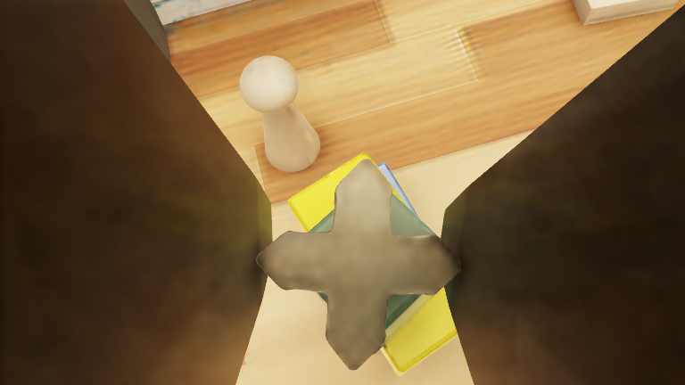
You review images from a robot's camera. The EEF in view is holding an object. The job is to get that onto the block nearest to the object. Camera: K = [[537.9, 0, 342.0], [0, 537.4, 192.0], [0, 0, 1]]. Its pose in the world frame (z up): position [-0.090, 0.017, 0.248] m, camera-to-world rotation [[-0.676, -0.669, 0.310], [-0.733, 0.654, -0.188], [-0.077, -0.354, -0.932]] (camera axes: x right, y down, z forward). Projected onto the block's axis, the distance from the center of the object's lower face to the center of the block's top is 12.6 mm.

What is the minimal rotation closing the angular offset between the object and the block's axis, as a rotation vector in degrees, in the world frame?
[6, 15, 0]
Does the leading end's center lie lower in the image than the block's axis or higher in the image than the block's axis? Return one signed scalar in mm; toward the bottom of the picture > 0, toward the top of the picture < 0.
4
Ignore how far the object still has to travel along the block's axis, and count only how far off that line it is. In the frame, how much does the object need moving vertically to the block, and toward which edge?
4 mm, toward the top edge
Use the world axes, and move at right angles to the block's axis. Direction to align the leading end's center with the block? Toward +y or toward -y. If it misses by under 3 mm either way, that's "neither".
-y
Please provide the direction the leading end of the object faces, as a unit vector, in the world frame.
[0.25, -0.11, -0.96]
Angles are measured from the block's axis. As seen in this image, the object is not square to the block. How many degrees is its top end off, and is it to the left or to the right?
5 degrees, to the right
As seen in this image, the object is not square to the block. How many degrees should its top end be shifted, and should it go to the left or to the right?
5 degrees, to the left
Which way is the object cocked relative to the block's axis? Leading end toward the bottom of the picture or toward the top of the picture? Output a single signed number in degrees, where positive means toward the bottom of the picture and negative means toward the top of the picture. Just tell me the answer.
-15
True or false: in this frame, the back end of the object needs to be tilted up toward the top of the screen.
True
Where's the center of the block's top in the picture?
(369, 254)
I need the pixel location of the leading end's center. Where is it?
(353, 258)
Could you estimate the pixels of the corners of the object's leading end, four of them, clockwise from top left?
(268, 257), (358, 175), (437, 260), (347, 344)
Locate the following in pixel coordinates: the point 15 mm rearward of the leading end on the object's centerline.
(356, 260)
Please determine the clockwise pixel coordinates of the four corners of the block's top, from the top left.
(281, 253), (372, 171), (461, 255), (366, 347)
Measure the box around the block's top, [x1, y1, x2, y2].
[281, 171, 461, 347]
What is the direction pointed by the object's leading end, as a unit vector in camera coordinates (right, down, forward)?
[-0.02, 0.10, 0.99]
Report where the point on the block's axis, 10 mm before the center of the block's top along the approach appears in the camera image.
(368, 243)
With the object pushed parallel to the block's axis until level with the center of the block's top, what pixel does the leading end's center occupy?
(356, 272)
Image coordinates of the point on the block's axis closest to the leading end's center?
(368, 239)
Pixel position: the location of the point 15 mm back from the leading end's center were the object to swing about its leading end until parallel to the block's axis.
(348, 238)
